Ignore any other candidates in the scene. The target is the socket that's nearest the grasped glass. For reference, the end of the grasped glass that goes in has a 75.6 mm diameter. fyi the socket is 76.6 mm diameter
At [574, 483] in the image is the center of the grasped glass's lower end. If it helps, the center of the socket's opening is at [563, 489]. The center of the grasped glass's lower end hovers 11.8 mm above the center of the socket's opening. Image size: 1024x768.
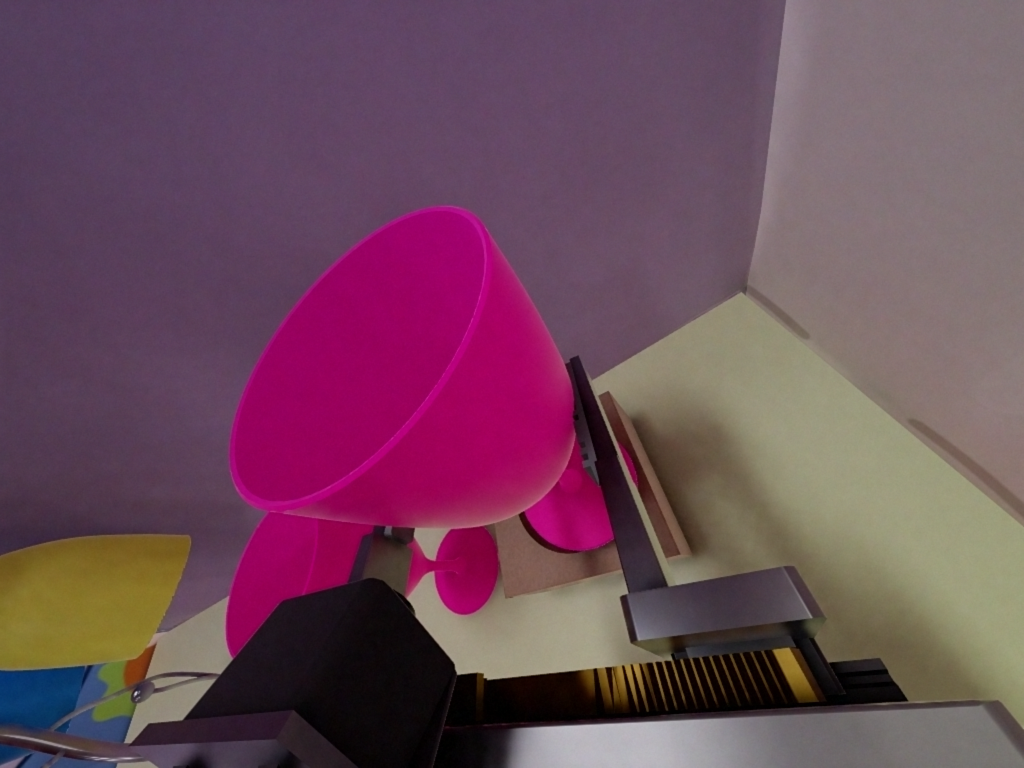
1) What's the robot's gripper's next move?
Swing the grasped glass's tail end 3.3 degrees toward the bottom of the picture and 2.8 degrees further from the camera, pivoting on its leading end. Move the grasped glass 6.6 mm toward the bottom of the picture and 11.1 mm further from the camera. Then push it straight in.

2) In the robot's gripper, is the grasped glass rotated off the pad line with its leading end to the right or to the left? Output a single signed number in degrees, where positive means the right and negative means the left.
-0.2
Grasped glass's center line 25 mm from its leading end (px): [560, 474]
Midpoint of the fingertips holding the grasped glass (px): [489, 407]
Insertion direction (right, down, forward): [0.53, 0.41, 0.74]
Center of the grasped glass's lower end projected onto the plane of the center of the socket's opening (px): [581, 486]
